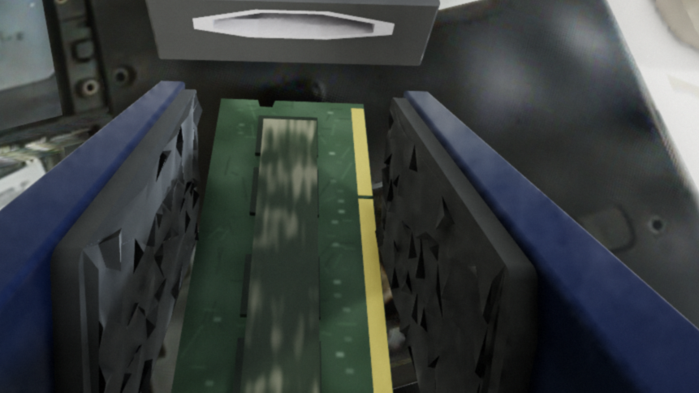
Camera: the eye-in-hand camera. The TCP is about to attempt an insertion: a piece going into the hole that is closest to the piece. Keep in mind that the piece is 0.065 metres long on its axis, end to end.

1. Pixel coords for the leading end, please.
x=292, y=103
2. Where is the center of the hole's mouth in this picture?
x=293, y=24
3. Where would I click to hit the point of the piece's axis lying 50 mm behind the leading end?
x=284, y=340
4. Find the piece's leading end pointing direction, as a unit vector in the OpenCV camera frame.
[0.02, -0.66, 0.75]
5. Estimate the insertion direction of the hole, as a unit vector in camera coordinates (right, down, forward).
[0.01, -0.81, 0.59]
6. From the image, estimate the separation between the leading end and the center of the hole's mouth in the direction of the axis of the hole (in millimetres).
12.7 mm
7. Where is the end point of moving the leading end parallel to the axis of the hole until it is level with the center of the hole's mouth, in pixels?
x=292, y=55
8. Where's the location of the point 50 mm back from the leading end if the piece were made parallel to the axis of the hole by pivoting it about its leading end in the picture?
x=289, y=366
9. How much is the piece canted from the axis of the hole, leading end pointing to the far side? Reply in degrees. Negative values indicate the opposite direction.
+12
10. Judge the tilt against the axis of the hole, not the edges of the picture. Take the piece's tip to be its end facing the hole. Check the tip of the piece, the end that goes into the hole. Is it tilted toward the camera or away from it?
Away from it
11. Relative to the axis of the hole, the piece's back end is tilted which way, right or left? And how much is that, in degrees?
Left, 1 deg
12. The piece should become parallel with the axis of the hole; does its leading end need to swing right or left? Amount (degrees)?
Left, 1 deg
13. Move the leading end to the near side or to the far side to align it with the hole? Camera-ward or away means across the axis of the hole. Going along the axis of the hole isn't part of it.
Near side
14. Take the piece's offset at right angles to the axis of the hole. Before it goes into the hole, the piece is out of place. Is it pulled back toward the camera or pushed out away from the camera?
Pushed out
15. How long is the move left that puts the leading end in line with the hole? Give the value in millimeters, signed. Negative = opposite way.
-0.1
